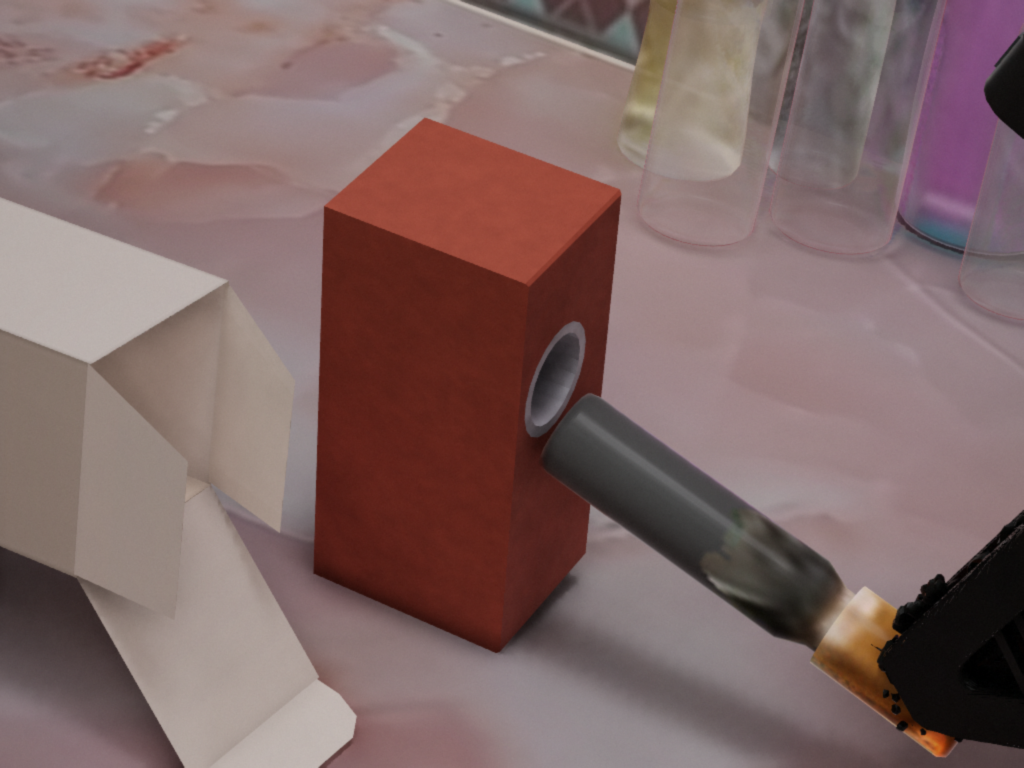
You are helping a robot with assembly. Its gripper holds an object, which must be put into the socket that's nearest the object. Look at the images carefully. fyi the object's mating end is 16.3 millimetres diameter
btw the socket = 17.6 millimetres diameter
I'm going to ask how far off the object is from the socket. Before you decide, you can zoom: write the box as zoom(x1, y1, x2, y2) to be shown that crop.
zoom(420, 220, 900, 700)
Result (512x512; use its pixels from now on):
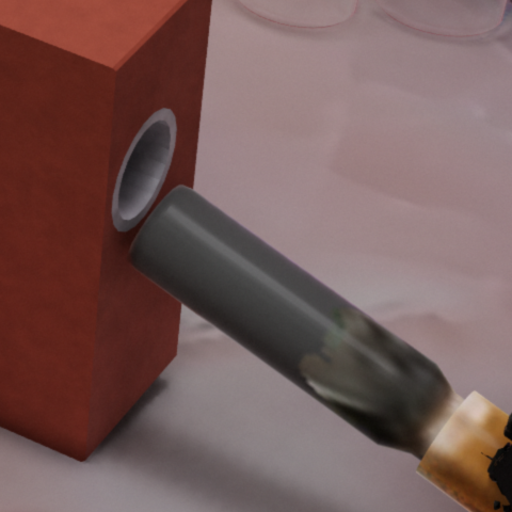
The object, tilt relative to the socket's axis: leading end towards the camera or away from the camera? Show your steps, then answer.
If it were straight, the object would be seen about 70° from end-on
It's seen about 79° from end-on
Its rear end leans 79 - 70 = 9° away from the camera, so its leading end points towards the camera
Answer: towards
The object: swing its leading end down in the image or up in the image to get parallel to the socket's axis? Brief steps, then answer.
Leading end at [154, 222]
50 mm back along its center line: [399, 399]
If it were straight, that would be at [426, 332]
The difference has a component of 73.6 px down in the image
At about 6.18 px/mm, that's 73.6 / 6.18 = 11.9 mm
Its rear end leans asin(11.9 / 50) = 14° that way, so its leading end points up in the image
Answer: down
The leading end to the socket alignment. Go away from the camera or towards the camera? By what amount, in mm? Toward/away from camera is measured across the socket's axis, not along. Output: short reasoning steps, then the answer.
Leading end at [154, 222], socket at [144, 170]
Gap along the axis ≈ 3.7 mm
Pushed straight in, it lands at [135, 214]
Its miss has a component of 8.2 px away from the camera
Scale that way ≈ 2.07 px/mm
Offset = 8.2 / 2.07 = 4.0 mm
Answer: 4.0 mm towards
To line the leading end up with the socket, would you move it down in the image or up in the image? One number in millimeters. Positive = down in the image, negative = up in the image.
-7.5
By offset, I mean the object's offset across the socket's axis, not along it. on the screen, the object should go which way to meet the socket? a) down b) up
b
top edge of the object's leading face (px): [183, 182]
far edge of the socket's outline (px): [161, 177]
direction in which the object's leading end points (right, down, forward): [-0.79, -0.57, 0.21]
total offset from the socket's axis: 8.4 mm
